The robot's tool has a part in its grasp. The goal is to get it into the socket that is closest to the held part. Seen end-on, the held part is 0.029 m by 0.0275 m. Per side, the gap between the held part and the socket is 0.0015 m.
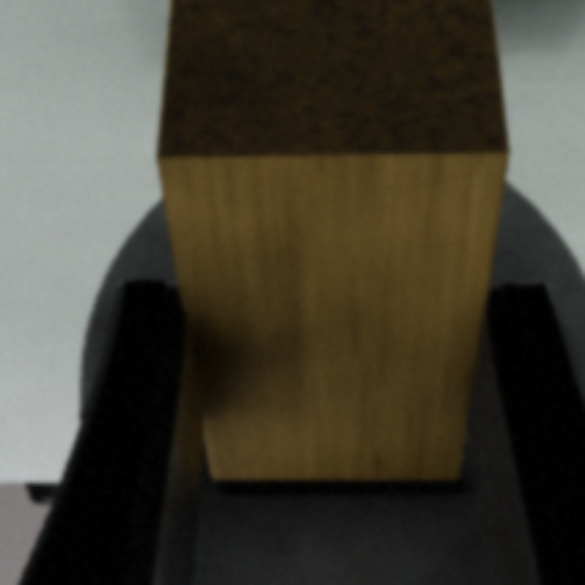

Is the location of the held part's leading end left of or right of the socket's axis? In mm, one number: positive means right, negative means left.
-1.1
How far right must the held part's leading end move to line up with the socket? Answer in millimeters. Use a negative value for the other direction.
1.1
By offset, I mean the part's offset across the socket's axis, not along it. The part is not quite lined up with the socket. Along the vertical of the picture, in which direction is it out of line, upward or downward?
Downward
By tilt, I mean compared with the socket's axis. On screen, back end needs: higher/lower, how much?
Lower, 20°
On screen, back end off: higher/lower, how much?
Higher, 20°
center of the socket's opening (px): (342, 374)
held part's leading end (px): (333, 377)
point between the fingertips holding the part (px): (333, 335)
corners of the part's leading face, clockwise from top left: (219, 285), (447, 283), (461, 480), (209, 479)
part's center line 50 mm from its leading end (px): (330, 98)
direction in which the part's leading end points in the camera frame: [0.06, 0.59, 0.80]
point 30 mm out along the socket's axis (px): (343, 321)
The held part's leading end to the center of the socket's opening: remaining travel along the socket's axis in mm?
Unclear from nearly end-on: probably 2 to 20 mm. A side view would settle it.
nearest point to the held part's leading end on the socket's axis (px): (342, 362)
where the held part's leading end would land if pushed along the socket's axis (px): (333, 388)
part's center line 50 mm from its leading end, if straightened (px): (331, 271)
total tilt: 20°
